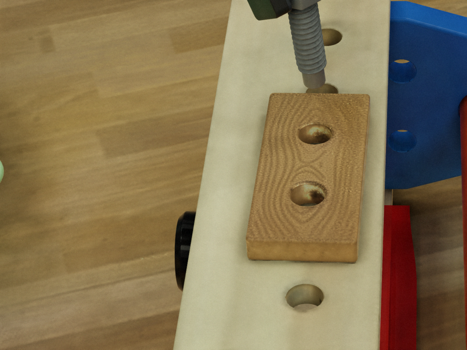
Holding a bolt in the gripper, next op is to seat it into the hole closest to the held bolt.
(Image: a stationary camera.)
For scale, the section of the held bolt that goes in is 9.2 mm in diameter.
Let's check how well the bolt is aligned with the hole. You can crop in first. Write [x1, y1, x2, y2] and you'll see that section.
[230, 10, 410, 190]
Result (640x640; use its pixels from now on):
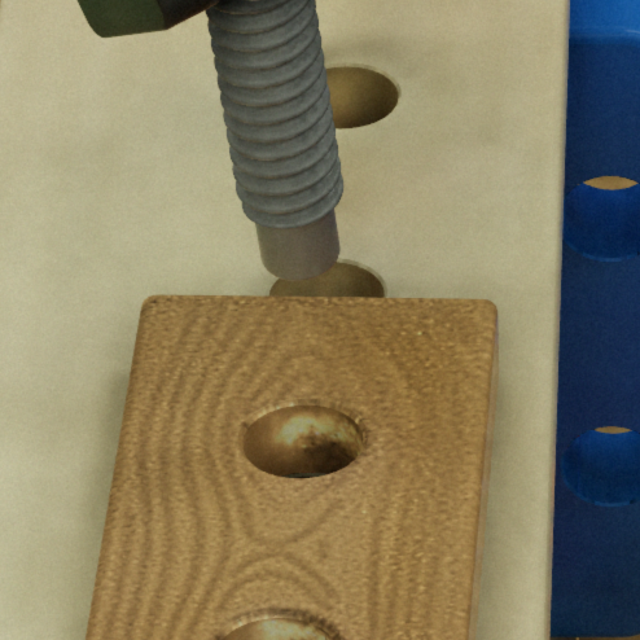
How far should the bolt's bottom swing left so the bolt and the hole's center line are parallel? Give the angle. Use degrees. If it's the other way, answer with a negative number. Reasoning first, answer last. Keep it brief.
Bottom at (301, 257)
30 mm back along its center line: (265, 37)
If it were straight, that would be at (289, 20)
The difference has a component of 25.0 px left
At about 9.78 px/mm, that's 25.0 / 9.78 = 2.6 mm
Its top leans asin(2.6 / 30) = 5° that way, so its bottom points right
Answer: +5
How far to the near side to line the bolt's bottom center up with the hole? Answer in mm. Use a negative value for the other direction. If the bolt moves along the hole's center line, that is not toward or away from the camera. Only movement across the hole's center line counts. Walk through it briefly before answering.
Bottom at (301, 257), hole at (302, 438)
Gap along the axis ≈ 25.7 mm
Pushed straight in, it lands at (310, 448)
Its miss has a component of 10.4 px to the near side
Scale that way ≈ 5.65 px/mm
Offset = 10.4 / 5.65 = 1.8 mm
Answer: -1.8
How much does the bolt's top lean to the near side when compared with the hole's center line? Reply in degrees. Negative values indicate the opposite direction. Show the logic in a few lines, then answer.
Bottom at (301, 257)
30 mm back along its center line: (265, 37)
If it were straight, that would be at (289, 20)
The difference has a component of 14.0 px to the near side
At about 5.45 px/mm, that's 14.0 / 5.45 = 2.6 mm
Its top leans asin(2.6 / 30) = 5° that way, so its bottom points to the far side
Answer: +5
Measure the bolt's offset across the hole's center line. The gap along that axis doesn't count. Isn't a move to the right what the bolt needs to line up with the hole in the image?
No
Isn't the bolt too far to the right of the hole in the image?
Yes
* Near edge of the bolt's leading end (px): (302, 283)
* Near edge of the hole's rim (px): (304, 475)
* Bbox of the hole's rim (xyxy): [242, 401, 363, 475]
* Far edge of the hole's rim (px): (300, 401)
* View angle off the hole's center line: 52°
